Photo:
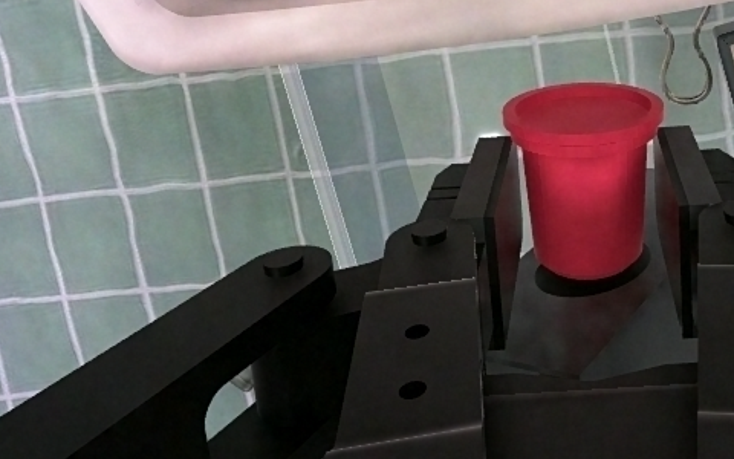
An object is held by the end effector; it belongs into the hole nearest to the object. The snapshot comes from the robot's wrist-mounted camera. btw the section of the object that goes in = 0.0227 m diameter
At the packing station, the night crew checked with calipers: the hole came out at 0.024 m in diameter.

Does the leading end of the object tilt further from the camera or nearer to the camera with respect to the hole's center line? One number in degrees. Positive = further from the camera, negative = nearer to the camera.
3.3

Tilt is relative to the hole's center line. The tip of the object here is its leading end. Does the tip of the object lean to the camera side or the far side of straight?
It leans to the far side, by 3.3°.

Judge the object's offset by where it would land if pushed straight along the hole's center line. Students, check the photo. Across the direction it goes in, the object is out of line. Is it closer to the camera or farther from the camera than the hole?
Closer

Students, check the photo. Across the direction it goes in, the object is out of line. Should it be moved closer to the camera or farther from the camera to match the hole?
Farther

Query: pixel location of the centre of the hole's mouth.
(592, 264)

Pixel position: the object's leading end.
(588, 256)

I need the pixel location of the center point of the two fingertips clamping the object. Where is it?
(587, 193)

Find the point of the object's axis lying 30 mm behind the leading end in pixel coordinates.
(583, 107)

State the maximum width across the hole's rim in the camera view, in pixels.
119 px

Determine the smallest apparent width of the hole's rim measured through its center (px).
56 px

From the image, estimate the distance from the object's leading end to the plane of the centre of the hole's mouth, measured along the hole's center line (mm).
5.2 mm

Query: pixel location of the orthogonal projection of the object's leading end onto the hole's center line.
(587, 241)

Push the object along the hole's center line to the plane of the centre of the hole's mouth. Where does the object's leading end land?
(594, 281)
